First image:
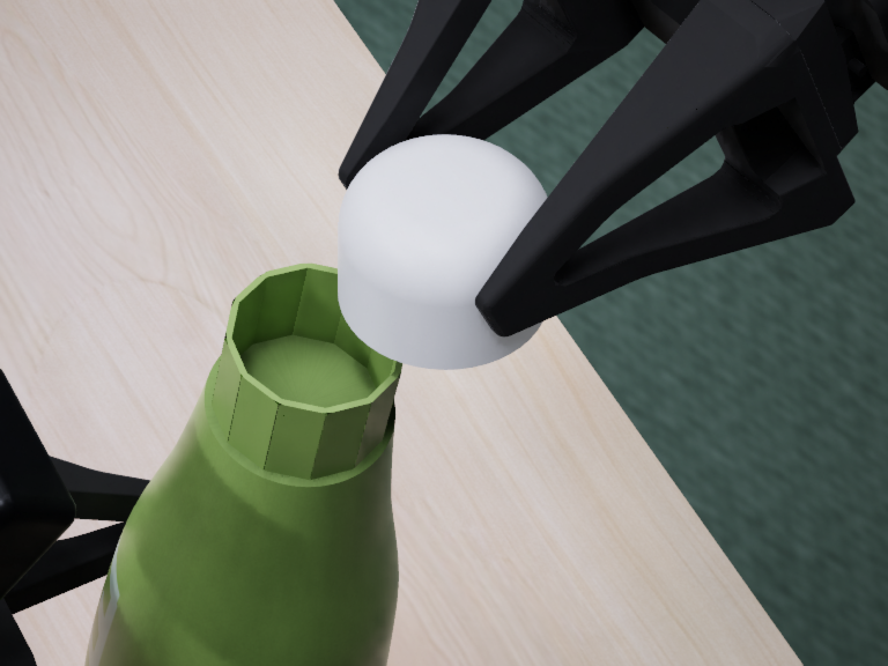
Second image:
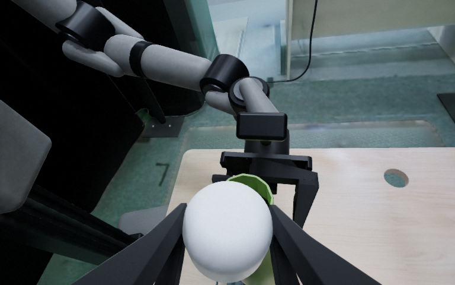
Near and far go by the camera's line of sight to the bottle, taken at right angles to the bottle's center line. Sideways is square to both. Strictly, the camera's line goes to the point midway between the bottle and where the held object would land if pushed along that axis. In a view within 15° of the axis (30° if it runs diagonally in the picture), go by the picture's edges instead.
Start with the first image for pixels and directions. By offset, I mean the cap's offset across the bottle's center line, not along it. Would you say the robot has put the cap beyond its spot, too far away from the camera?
Yes
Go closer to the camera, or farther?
Closer.
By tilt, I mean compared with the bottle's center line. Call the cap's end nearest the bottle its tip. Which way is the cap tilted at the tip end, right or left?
Right
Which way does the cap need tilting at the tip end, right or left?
Left
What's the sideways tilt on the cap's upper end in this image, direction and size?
Left, 10.4°
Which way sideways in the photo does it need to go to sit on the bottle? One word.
left
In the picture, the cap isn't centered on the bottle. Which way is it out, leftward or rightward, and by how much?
Rightward, 22.6 mm
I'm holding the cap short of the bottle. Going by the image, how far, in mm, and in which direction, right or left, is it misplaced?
22.6 mm, right
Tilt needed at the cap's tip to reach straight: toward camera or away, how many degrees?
Away, 6.0°
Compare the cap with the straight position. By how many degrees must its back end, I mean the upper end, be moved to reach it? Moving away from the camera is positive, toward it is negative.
-6.0°
